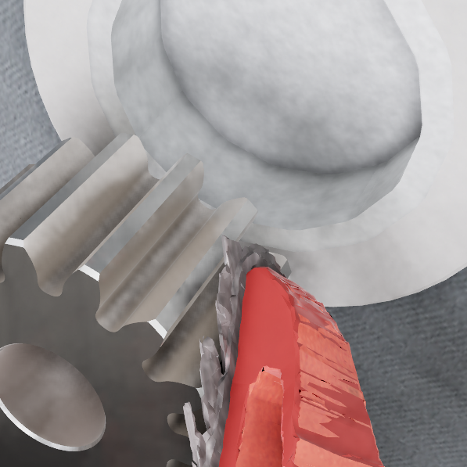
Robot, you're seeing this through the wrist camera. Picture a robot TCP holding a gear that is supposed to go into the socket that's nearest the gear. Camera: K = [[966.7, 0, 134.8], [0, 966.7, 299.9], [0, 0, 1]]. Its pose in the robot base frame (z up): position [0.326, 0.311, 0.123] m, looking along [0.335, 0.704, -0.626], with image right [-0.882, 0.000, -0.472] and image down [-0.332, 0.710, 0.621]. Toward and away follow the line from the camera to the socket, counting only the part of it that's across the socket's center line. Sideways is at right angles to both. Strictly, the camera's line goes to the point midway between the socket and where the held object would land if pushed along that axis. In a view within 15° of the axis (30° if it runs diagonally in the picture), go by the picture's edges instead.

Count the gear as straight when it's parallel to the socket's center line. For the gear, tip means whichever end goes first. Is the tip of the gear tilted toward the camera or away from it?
away

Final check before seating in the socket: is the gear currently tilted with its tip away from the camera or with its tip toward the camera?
It is tilted with its tip 6° away from the camera.

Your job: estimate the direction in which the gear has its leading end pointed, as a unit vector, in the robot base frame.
[0.02, 0.10, -0.99]

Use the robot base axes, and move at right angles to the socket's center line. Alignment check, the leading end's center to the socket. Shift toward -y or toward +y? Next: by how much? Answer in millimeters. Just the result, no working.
-y, 17.4 mm

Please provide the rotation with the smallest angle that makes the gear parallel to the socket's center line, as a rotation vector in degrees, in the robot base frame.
[-6, 1, 0]

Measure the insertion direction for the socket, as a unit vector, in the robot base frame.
[0.00, 0.00, -1.00]

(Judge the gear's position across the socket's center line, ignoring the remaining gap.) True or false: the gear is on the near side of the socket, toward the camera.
False

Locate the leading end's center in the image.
[145, 277]

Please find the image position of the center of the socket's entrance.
[255, 93]

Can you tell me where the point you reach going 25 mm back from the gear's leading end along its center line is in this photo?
[48, 395]

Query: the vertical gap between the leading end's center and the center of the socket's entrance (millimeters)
22.0 mm

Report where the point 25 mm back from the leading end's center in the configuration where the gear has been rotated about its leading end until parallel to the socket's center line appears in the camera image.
[45, 408]

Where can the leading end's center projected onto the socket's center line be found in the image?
[182, 183]

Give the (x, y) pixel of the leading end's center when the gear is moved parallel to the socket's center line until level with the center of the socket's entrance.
[215, 187]
